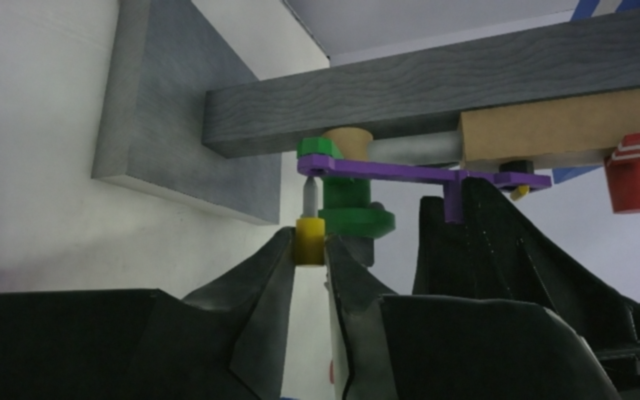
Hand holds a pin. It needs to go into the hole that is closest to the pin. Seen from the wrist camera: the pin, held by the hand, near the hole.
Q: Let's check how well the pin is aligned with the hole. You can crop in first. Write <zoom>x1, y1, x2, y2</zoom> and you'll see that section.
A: <zoom>260, 140, 360, 240</zoom>
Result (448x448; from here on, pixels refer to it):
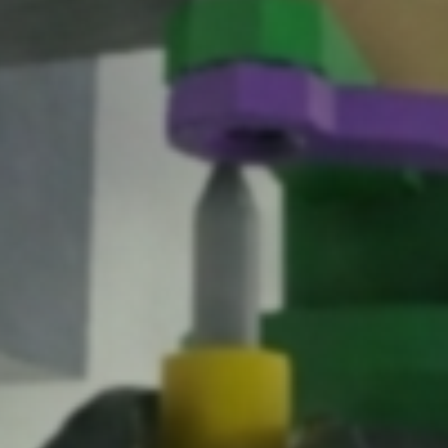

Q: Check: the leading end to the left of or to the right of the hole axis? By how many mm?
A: left, 2.8 mm

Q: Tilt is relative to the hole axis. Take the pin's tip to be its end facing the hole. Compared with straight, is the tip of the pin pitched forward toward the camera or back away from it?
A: The tip is pitched back away from the camera.

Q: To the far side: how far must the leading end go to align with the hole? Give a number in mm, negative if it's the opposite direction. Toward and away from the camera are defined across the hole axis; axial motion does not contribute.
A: -0.5

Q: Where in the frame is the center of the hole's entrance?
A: (252, 142)

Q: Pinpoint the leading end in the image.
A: (227, 163)

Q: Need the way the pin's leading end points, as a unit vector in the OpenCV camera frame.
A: [0.00, -0.96, 0.29]

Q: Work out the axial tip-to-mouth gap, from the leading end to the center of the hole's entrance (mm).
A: 2.2 mm

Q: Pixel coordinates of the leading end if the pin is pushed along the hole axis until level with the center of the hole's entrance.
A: (227, 143)

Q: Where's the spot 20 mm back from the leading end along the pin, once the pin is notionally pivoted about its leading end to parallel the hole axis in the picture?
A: (224, 345)
